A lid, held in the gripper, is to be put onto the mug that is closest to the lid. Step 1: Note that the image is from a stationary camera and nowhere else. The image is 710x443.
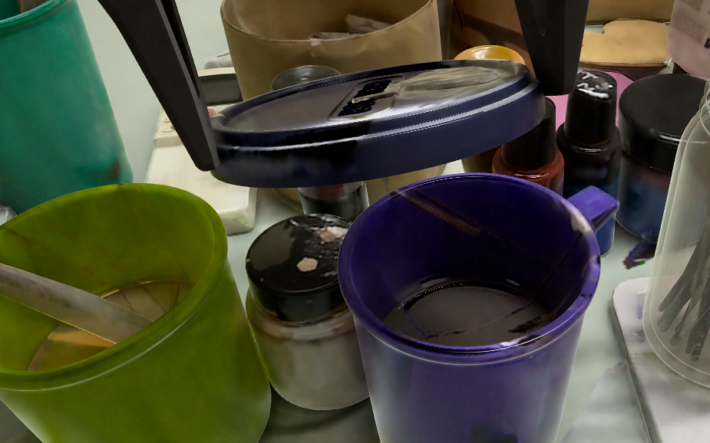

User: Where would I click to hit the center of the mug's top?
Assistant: (469, 249)
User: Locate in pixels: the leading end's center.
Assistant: (380, 131)
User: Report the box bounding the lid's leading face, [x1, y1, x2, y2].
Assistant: [210, 93, 545, 187]
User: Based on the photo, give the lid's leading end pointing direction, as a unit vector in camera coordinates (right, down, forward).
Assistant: [0.14, 0.92, 0.37]
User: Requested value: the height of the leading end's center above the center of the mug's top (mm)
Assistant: 52 mm
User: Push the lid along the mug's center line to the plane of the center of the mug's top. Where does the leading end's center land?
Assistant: (398, 268)
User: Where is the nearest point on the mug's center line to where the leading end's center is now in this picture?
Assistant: (464, 114)
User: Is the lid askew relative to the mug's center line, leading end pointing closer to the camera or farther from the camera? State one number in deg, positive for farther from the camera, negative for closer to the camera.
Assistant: -21
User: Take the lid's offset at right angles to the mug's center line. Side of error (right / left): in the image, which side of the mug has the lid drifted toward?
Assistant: Left
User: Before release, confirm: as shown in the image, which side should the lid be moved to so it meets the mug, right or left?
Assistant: Right
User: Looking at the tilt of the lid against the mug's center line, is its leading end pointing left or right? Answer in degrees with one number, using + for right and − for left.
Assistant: 6
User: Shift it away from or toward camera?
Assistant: Away
